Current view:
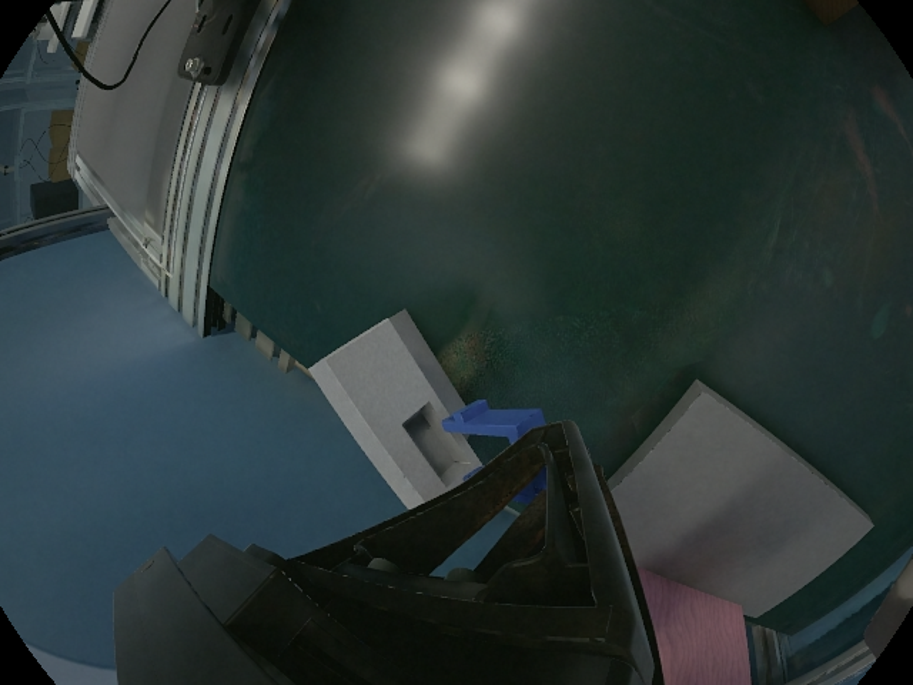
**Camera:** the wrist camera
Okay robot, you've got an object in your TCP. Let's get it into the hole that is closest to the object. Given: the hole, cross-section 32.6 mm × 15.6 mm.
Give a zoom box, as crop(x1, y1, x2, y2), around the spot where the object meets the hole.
crop(390, 340, 570, 520)
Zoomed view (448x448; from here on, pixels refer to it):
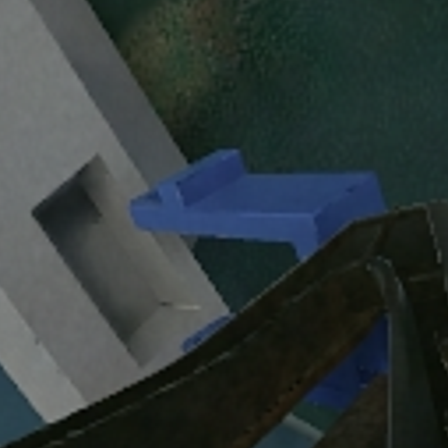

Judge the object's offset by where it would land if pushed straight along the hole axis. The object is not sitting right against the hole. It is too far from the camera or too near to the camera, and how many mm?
Too far from the camera, by 10.9 mm.

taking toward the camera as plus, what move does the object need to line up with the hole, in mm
+10.9 mm

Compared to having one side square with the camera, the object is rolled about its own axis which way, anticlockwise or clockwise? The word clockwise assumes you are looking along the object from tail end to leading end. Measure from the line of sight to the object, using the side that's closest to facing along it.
Anticlockwise

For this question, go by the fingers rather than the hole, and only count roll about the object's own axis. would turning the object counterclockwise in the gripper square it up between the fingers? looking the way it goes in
yes

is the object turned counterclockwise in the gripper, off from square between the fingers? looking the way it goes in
no

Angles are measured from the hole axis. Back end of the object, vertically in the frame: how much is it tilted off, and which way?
4.1°, down

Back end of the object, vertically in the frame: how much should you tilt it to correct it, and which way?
4.1°, up

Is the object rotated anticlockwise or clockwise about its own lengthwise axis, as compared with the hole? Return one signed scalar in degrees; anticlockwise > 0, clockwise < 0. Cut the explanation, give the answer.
-12.8

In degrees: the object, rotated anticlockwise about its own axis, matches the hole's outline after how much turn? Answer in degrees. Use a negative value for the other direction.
12.8
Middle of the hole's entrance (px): (119, 263)
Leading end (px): (180, 271)
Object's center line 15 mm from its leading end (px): (237, 280)
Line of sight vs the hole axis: 32.2°
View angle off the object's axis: 36.1°
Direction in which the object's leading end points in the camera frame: [-0.57, 0.15, 0.81]
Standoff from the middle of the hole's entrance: 1.5 mm
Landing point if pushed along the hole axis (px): (174, 271)
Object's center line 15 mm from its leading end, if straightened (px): (237, 273)
